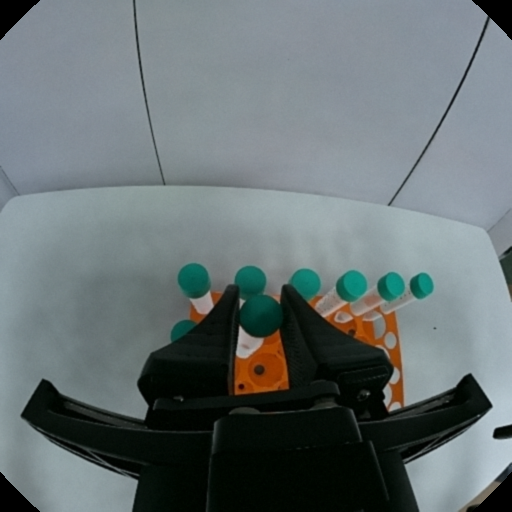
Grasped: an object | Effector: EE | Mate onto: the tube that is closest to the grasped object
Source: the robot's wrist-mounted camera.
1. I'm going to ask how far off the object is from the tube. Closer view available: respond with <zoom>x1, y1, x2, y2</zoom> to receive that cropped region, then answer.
<zoom>220, 280, 320, 380</zoom>
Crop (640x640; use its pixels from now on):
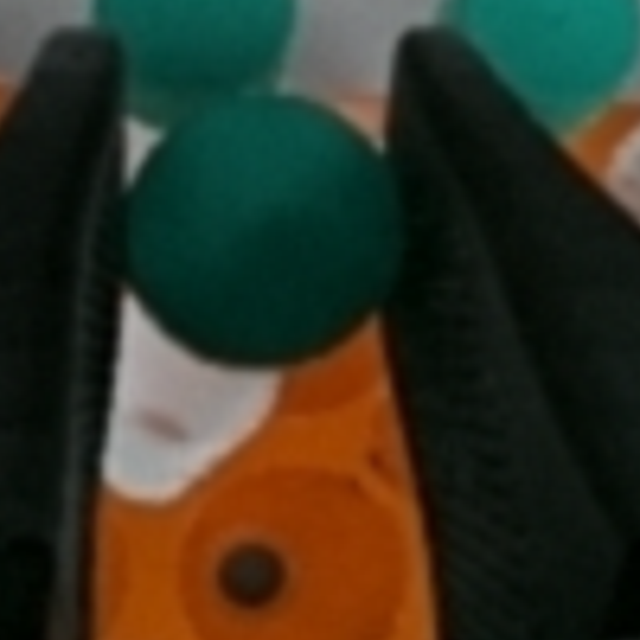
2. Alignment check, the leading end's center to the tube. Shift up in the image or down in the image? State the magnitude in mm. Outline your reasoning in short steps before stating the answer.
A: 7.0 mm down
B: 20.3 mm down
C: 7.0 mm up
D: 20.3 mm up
Leading end at [257, 237], tube at [189, 363]
Gap along the axis ≈ 21.2 mm
Pushed straight on, it lands at [231, 288]
Its miss has a component of 75.8 px up in the image
Scale that way ≈ 10.76 px/mm
Offset = 75.8 / 10.76 = 7.0 mm
Answer: A
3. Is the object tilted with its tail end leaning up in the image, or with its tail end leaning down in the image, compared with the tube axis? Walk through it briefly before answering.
Leading end at [257, 237]
10 mm back along its center line: [265, 229]
If it were straight, that would be at [273, 205]
The difference has a component of 23.3 px down in the image
At about 13.57 px/mm, that's 23.3 / 13.57 = 1.7 mm
Its tail end leans asin(1.7 / 10) = 10° that way, so its leading end points up in the image
Answer: Down
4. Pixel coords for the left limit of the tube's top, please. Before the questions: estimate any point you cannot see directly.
[96, 361]
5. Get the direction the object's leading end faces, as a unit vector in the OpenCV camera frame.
[-0.03, 0.31, 0.95]
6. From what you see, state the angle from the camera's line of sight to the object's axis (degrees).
4°
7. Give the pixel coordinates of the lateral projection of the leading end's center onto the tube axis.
[209, 325]
